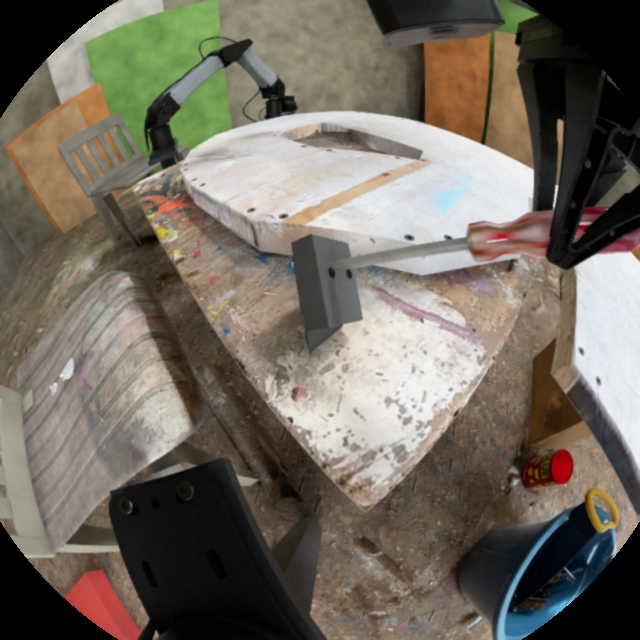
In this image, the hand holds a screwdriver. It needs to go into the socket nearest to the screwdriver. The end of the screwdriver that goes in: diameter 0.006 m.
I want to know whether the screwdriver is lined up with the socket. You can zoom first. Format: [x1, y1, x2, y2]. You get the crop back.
[300, 210, 400, 310]
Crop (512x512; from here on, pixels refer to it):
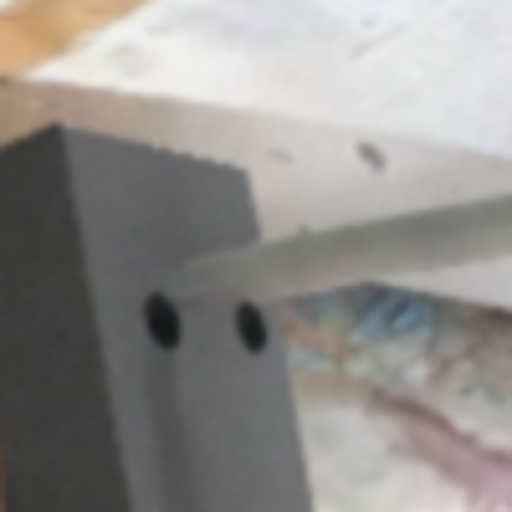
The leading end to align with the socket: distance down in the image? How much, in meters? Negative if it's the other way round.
+0.0030
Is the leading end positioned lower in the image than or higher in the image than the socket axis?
higher
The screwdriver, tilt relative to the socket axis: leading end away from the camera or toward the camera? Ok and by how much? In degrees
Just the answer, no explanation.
toward, 4.8°
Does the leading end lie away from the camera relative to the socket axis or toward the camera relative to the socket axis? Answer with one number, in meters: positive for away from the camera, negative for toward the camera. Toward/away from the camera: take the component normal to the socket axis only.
-0.0018
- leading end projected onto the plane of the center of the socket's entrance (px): [146, 297]
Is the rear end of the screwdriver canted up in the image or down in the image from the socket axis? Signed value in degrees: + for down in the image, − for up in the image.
+5.2
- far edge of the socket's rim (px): [178, 316]
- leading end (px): [165, 291]
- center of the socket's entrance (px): [163, 321]
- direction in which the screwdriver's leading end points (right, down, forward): [-0.84, 0.08, 0.53]
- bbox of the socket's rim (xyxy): [145, 292, 180, 350]
